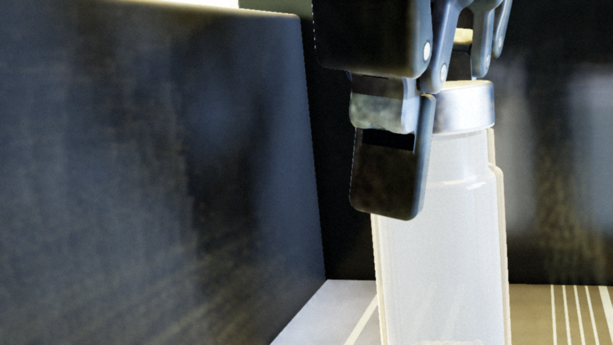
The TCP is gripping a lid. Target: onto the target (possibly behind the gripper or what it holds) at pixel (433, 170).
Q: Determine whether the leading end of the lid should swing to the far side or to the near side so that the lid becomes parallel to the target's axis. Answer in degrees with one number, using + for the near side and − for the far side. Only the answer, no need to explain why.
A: 0
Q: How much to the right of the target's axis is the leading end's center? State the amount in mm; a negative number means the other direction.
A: -2
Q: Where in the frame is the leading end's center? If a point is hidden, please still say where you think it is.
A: (423, 128)
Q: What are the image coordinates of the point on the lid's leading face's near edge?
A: (423, 137)
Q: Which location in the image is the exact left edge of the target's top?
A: (369, 174)
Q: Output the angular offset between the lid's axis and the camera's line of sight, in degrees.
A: 83 degrees
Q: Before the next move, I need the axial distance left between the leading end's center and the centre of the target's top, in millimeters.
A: 14 mm
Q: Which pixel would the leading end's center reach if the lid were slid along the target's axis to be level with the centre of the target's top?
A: (426, 170)
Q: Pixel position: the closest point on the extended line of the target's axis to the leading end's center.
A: (430, 128)
